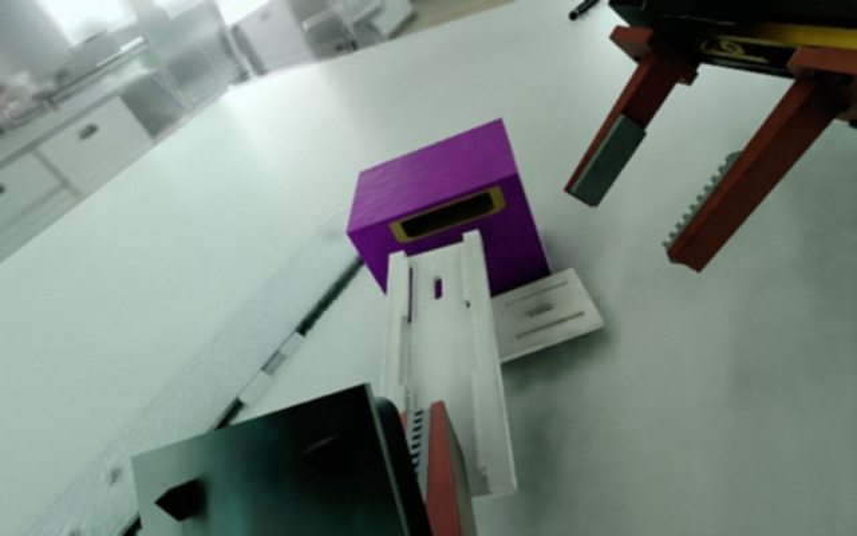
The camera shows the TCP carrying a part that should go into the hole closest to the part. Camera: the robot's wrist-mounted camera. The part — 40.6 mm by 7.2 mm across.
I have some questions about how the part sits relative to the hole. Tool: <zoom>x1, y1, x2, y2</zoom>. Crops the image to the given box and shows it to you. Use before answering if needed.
<zoom>300, 100, 590, 390</zoom>
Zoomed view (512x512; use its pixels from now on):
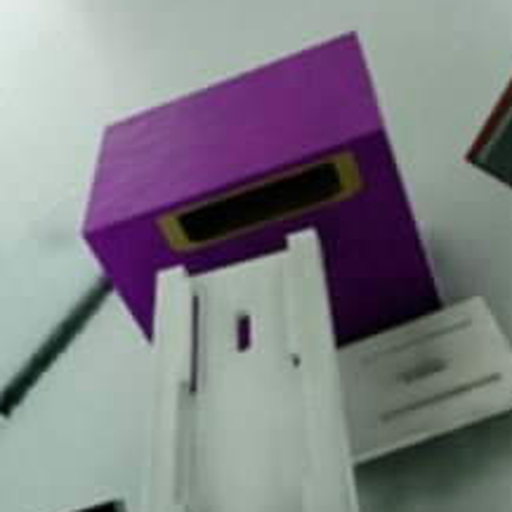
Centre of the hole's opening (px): [259, 205]
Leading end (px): [238, 259]
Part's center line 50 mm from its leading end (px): [243, 419]
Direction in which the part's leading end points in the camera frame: [-0.01, -0.68, 0.73]
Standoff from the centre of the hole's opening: 22 mm
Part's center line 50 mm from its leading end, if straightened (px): [241, 408]
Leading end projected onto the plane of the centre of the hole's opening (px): [237, 209]
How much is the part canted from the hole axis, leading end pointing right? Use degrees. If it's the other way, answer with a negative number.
0
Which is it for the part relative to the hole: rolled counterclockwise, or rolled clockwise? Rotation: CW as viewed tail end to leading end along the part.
Clockwise
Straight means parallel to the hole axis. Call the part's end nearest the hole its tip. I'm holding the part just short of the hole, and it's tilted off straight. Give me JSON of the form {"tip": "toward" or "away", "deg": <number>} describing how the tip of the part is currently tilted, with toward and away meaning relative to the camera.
{"tip": "toward", "deg": 4}
